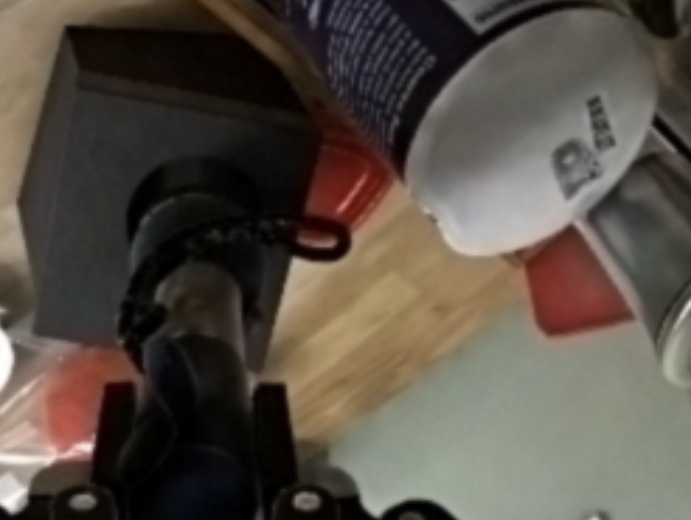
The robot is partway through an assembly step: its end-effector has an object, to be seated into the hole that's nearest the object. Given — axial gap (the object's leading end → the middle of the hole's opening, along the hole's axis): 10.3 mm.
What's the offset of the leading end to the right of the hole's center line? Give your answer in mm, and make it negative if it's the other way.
0
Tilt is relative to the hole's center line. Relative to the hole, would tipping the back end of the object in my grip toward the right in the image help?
Yes
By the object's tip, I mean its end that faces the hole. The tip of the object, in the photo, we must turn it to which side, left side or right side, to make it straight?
left
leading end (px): (199, 243)
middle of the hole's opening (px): (197, 223)
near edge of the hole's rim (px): (186, 155)
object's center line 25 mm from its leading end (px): (199, 271)
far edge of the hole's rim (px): (208, 288)
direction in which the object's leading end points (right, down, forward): [0.03, -0.29, 0.96]
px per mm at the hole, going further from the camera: 2.7
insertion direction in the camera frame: [-0.04, -0.29, 0.96]
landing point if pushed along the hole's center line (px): (197, 232)
